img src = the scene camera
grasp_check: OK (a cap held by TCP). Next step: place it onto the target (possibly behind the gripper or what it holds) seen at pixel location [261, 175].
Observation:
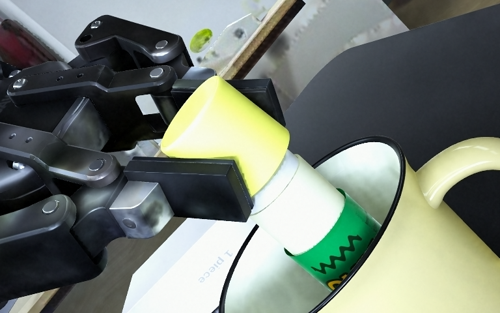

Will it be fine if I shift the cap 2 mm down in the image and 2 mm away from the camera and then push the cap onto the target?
Not yet. Tilt the cap's tail end 4 degrees up in the image and 5 degrees away from the camera, pivoting on its leading end. Then make that move, and slide it straight on.
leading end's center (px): (258, 165)
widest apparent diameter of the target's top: 73 px
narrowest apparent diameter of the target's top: 21 px
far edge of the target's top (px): (254, 168)
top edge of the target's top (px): (285, 147)
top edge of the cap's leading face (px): (286, 129)
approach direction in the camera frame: [0.73, 0.64, 0.25]
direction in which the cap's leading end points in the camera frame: [0.75, 0.57, 0.32]
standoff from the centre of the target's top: 3 mm
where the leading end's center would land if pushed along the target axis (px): (266, 171)
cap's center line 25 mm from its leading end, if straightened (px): (202, 115)
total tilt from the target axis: 6 degrees
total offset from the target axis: 3 mm
